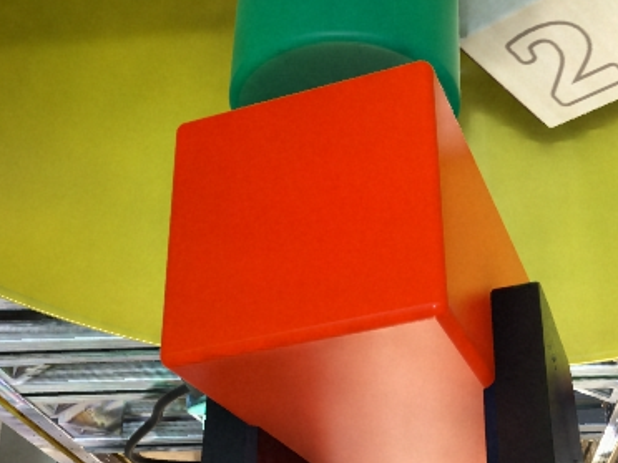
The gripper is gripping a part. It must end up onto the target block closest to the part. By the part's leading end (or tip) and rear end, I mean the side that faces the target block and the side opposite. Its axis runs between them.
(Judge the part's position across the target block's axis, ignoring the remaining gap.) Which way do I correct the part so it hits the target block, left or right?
left
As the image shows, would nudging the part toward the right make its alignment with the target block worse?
Yes
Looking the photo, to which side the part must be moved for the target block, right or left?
Left
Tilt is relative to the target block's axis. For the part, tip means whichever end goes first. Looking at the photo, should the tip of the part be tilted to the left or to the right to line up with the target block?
To the right.
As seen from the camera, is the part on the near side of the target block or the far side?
far
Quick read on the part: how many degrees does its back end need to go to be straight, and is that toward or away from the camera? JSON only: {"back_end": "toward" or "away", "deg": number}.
{"back_end": "away", "deg": 2}
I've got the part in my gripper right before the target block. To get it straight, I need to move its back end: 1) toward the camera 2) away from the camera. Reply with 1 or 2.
2
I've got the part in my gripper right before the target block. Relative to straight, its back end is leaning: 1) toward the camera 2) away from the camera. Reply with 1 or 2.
1
